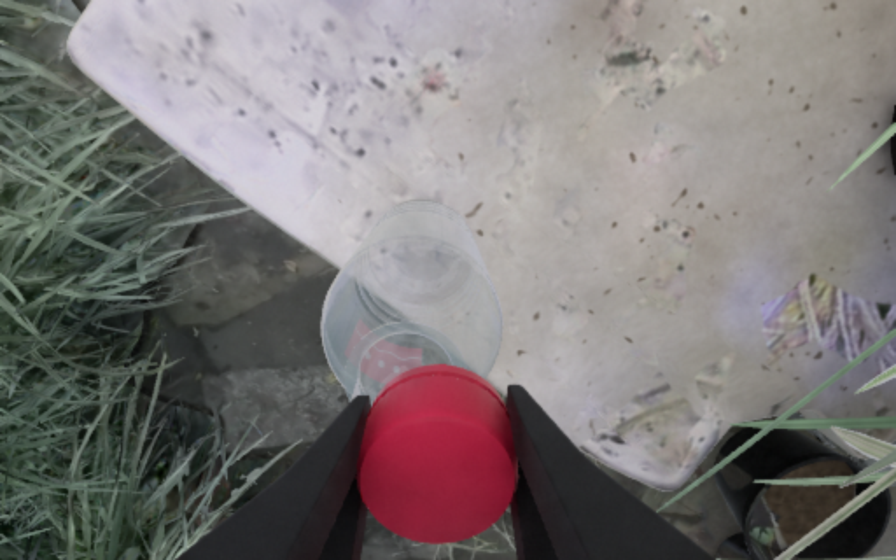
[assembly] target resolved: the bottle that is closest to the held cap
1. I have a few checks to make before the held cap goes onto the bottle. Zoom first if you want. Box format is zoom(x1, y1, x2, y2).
zoom(250, 220, 590, 560)
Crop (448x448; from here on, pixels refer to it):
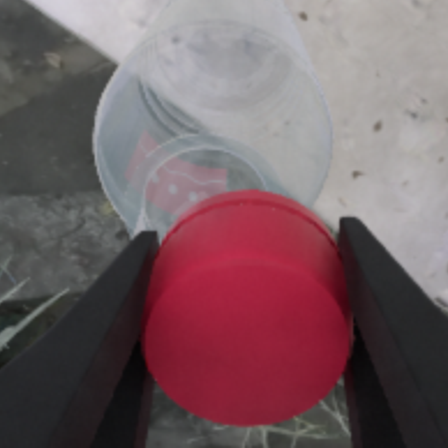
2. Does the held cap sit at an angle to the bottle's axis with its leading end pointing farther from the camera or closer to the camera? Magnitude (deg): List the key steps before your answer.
If it were straight, the held cap would be seen about 32° from end-on
It's seen about 35° from end-on
Its back end leans 35 - 32 = 3° farther from the camera, so its leading end points closer to the camera
Answer: closer, 3°
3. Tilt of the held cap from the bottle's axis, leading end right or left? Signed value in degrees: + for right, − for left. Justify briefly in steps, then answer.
Leading end at (248, 273)
10 mm back along its center line: (247, 311)
If it were straight, that would be at (249, 308)
The difference has a component of 1.2 px left
At about 6.44 px/mm, that's 1.2 / 6.44 = 0.2 mm
Its back end leans asin(0.2 / 10) = 1° that way, so its leading end points right
Answer: +1
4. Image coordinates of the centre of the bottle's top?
(200, 252)
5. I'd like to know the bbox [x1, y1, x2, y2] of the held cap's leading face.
[154, 189, 342, 350]
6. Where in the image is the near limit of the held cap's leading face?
(254, 189)
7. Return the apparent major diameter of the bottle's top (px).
140 px
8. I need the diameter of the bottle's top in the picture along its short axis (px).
124 px
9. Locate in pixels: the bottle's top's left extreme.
(129, 248)
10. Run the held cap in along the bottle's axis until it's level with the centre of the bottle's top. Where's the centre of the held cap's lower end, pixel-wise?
(248, 252)
